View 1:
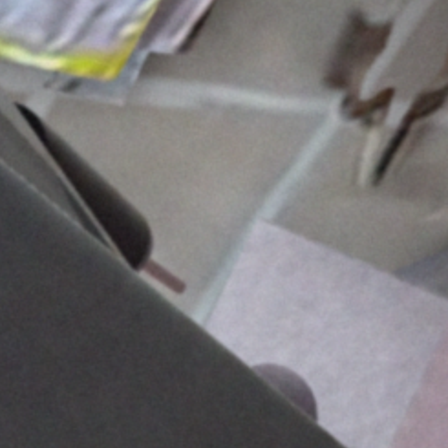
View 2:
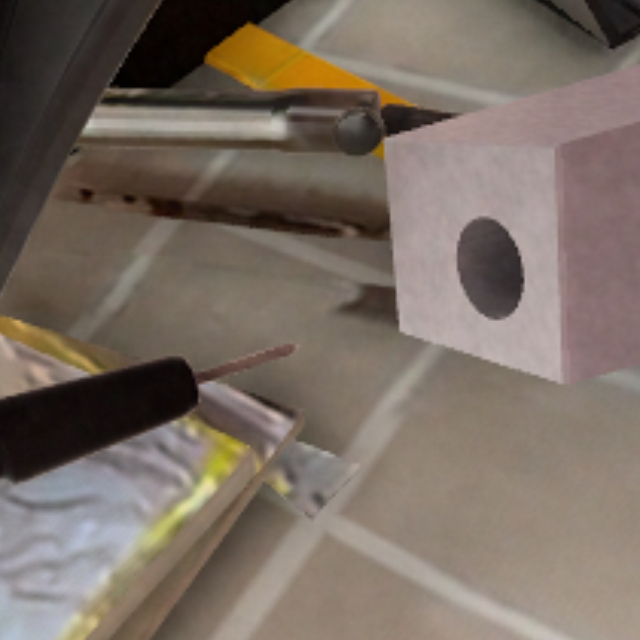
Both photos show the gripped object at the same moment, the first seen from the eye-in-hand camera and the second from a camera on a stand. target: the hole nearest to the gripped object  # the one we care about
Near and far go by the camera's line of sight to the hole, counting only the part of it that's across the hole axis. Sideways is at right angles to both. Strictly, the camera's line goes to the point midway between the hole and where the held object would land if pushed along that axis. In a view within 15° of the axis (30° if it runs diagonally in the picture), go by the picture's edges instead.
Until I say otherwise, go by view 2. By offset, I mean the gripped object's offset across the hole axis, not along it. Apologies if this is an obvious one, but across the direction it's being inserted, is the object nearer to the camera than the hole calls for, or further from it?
further
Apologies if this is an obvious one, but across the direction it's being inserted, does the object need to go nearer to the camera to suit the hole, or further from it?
nearer
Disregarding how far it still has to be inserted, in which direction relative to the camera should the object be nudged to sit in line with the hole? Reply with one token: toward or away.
toward
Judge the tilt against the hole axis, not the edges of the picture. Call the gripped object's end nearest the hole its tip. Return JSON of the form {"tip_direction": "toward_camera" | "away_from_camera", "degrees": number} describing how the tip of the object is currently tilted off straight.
{"tip_direction": "toward_camera", "degrees": 4}
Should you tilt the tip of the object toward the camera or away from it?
away
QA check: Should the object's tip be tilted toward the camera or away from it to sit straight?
The tip should be tilted 4° away from the camera.
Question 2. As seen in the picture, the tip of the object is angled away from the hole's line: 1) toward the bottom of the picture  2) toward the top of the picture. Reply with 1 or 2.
2
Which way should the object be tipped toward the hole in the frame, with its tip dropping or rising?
dropping
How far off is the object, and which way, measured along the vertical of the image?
2.3 mm toward the bottom
